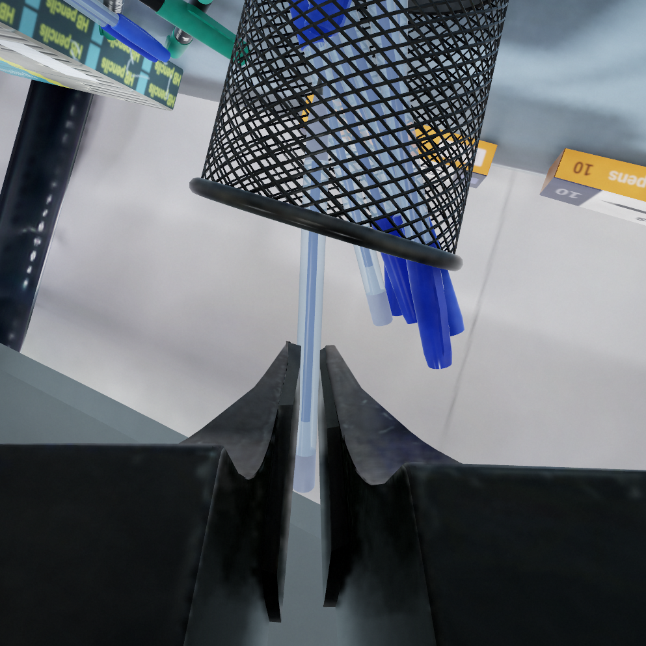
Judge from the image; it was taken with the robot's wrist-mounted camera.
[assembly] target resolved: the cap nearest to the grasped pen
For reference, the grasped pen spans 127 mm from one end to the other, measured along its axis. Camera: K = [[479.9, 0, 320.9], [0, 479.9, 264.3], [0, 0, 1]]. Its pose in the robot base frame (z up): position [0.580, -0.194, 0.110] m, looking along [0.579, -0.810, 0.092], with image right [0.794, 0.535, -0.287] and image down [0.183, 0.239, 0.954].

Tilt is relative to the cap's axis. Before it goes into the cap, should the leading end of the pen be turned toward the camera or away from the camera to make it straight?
toward
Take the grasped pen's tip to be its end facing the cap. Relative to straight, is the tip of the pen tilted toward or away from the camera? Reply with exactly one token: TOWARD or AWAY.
AWAY
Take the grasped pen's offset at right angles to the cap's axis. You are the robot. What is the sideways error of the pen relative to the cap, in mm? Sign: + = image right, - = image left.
+3.6 mm
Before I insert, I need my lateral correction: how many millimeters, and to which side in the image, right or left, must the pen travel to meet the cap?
3.6 mm, left
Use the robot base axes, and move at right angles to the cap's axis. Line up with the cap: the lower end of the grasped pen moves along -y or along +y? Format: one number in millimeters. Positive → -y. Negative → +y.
-0.7
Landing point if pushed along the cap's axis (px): (330, 38)
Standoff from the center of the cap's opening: 10.8 mm
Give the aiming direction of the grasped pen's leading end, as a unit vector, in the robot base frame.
[-0.20, -0.14, -0.97]
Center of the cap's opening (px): (319, 30)
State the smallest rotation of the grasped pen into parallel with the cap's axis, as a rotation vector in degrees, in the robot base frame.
[8, -12, 0]
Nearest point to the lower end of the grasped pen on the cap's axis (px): (308, 68)
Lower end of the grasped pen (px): (320, 75)
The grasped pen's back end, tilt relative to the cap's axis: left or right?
Right
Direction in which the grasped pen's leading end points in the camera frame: [0.04, -0.99, -0.09]
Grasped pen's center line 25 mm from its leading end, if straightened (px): (296, 158)
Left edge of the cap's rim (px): (306, 26)
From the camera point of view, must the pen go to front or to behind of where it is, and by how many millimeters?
To front, 2.8 mm
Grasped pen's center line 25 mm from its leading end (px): (316, 161)
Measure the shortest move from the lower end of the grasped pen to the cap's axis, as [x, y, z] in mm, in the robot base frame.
[-4.5, 0.7, 0.0]
